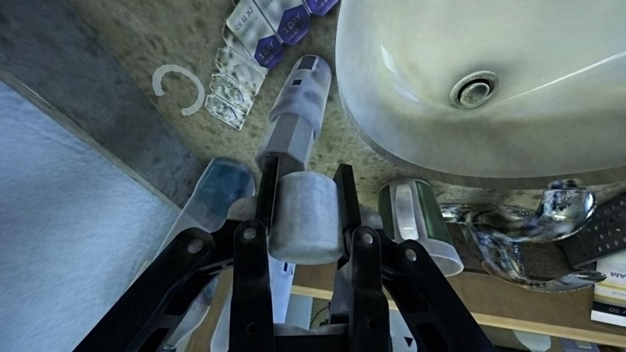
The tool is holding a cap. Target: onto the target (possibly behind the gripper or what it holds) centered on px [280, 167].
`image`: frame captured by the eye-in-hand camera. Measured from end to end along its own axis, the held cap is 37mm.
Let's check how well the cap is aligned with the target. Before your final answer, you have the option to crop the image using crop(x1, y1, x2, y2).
crop(190, 110, 380, 300)
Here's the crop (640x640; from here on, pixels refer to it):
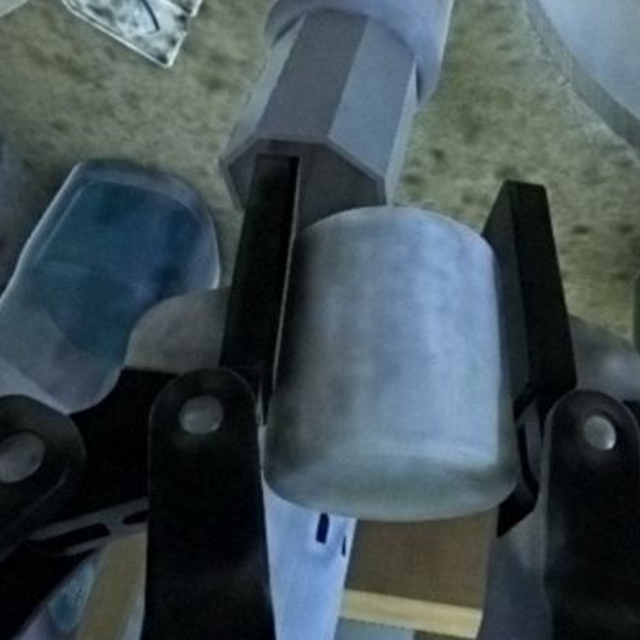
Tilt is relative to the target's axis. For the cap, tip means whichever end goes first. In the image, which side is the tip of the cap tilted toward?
Left
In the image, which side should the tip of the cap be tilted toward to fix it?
Right
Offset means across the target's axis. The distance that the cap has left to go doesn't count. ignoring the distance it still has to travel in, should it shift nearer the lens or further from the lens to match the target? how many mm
nearer the lens, 2 mm
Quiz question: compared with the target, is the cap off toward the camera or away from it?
Away from it
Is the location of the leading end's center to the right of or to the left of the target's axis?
right
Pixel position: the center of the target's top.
(305, 194)
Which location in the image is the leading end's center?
(392, 265)
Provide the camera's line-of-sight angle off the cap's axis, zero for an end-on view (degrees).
56.4
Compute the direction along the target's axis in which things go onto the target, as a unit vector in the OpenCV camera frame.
[0.15, -0.77, 0.62]
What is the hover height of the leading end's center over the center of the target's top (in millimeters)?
8
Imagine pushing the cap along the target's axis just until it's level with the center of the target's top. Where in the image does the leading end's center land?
(400, 229)
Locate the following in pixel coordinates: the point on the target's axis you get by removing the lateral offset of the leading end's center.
(292, 230)
